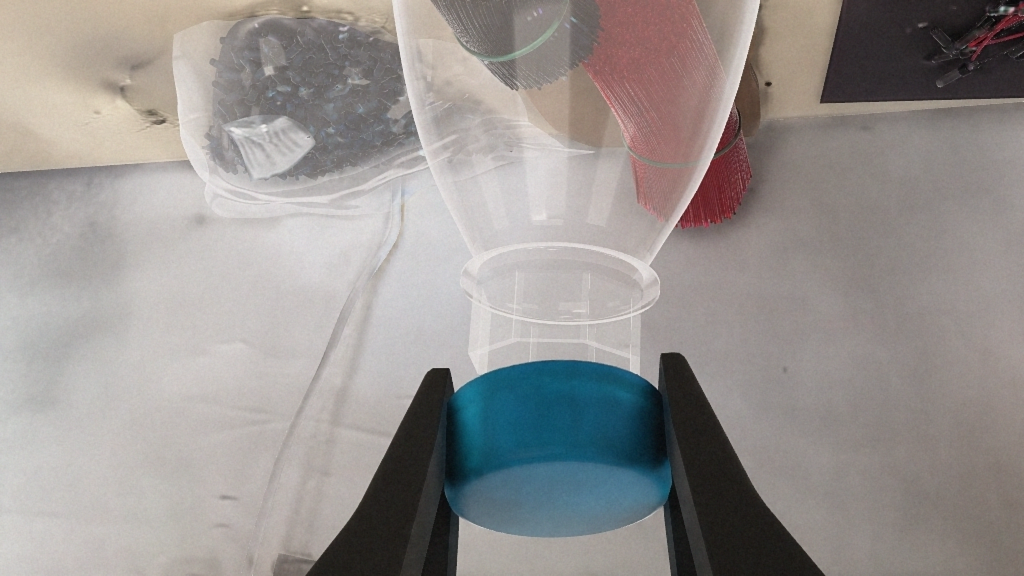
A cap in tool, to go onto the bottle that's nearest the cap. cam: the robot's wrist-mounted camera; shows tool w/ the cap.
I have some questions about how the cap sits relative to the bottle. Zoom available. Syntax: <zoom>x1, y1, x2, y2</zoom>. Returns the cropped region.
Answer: <zoom>440, 220, 750, 530</zoom>
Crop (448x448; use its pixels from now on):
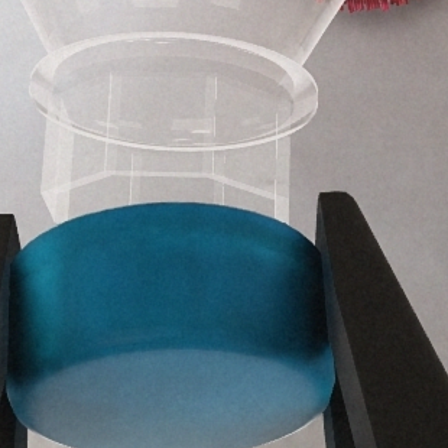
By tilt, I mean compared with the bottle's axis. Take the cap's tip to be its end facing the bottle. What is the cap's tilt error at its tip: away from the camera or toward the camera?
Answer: The tip is off by 11° away from the camera.
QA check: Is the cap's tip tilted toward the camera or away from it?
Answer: The tip is tilted 11° away from the camera.
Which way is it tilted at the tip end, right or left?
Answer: left
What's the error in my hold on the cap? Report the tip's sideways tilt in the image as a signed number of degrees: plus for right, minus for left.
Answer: -5°
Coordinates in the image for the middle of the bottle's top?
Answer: [166, 211]
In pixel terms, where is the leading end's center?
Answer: [165, 276]
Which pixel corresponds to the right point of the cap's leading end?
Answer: [324, 273]
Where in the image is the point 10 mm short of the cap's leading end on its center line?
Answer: [169, 367]
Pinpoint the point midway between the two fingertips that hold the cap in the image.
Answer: [165, 237]
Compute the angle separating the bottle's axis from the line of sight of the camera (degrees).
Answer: 73 degrees
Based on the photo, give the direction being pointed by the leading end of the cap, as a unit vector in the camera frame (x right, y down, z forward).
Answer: [-0.02, -0.84, 0.54]
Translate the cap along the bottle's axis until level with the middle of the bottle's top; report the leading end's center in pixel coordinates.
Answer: [168, 211]
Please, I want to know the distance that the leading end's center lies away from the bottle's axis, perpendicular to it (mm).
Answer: 0.2 mm
